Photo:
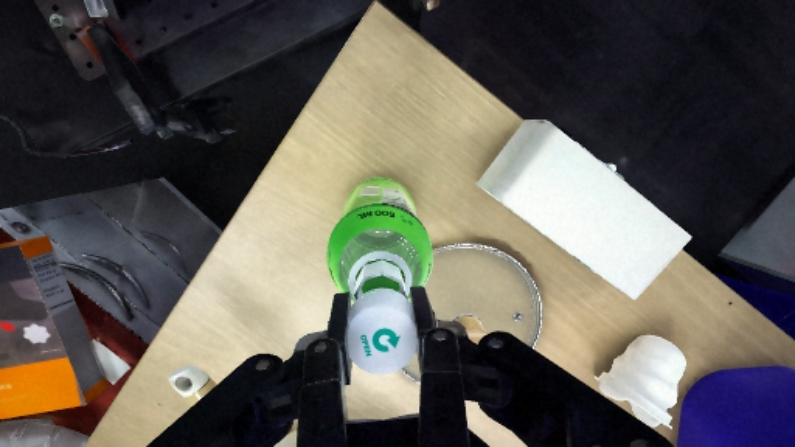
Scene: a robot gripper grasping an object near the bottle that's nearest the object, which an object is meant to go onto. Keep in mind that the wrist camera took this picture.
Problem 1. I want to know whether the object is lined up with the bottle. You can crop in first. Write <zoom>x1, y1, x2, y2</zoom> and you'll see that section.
<zoom>320, 220, 480, 380</zoom>
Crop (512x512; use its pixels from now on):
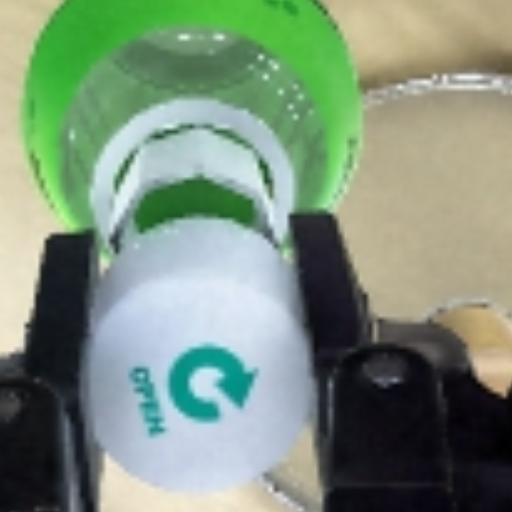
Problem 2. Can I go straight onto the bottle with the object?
No. Tilt the object's rear end 5 degrees further from the camera, pivoting on its leading end. Shift the object 0.007 m nearer to the camera. Then slide it straight on.
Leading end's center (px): (198, 317)
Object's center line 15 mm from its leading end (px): (198, 365)
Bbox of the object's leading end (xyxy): [91, 216, 304, 417]
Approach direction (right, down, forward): [-0.05, -0.23, 0.97]
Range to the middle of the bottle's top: 18.0 cm
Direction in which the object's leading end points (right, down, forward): [-0.04, -0.15, 0.99]
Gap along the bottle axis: 0.009 m
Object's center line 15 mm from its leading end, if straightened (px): (199, 374)
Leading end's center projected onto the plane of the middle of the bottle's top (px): (198, 288)
